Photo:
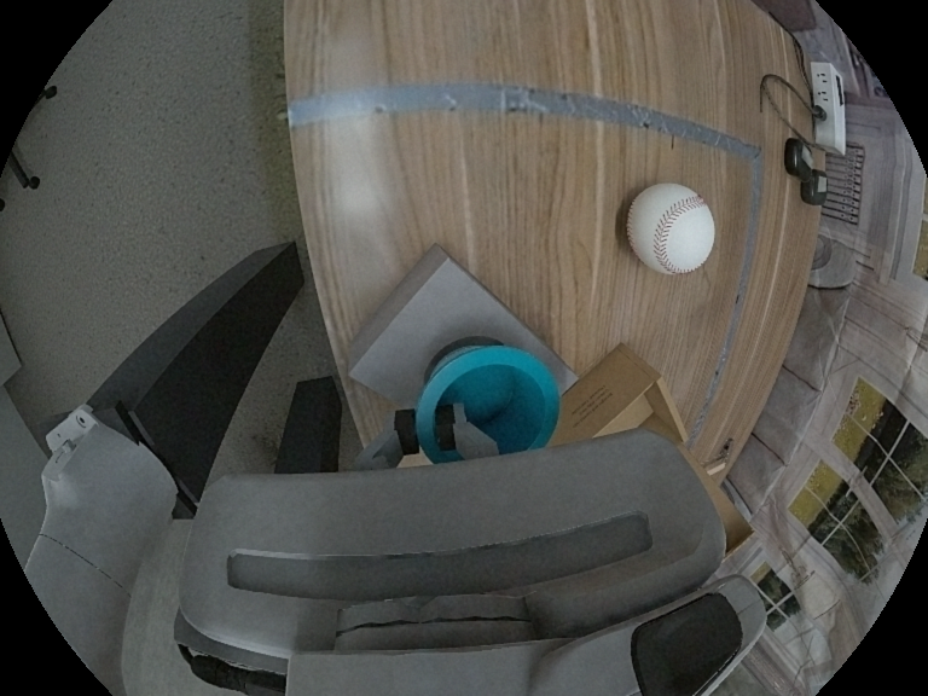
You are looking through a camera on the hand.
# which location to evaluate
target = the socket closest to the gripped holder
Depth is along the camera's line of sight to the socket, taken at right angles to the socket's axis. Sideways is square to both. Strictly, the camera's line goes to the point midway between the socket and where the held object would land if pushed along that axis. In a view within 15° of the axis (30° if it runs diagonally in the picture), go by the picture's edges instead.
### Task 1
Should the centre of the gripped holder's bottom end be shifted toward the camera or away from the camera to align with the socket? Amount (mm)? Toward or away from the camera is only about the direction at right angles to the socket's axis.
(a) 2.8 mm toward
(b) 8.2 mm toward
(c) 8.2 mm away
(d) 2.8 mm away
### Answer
c
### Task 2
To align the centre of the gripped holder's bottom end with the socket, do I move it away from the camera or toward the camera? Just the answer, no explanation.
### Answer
away
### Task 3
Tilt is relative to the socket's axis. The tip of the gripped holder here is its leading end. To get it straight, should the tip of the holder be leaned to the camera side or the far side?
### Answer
Lean it 13° to the camera side.
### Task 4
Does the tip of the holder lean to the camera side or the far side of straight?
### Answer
It leans to the far side, by 13°.
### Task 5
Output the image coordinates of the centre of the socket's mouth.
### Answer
(471, 379)
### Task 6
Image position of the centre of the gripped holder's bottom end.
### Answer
(472, 388)
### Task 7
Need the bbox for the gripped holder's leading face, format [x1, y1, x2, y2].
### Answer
[428, 345, 514, 427]
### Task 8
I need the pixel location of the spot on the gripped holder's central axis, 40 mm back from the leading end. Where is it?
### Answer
(490, 418)
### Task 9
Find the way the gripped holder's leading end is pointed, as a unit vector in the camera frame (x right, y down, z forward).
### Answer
[-0.20, -0.26, 0.94]
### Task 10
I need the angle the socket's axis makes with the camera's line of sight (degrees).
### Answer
37°
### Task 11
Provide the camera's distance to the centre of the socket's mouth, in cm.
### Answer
22.8 cm
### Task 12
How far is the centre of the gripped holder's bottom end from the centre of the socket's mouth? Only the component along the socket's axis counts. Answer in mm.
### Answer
19.5 mm
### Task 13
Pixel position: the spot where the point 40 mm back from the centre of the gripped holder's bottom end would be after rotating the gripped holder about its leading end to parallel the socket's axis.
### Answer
(492, 432)
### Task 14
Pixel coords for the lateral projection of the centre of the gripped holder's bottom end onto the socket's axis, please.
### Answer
(479, 396)
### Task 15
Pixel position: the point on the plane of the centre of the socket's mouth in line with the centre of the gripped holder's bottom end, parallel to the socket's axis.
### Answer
(464, 371)
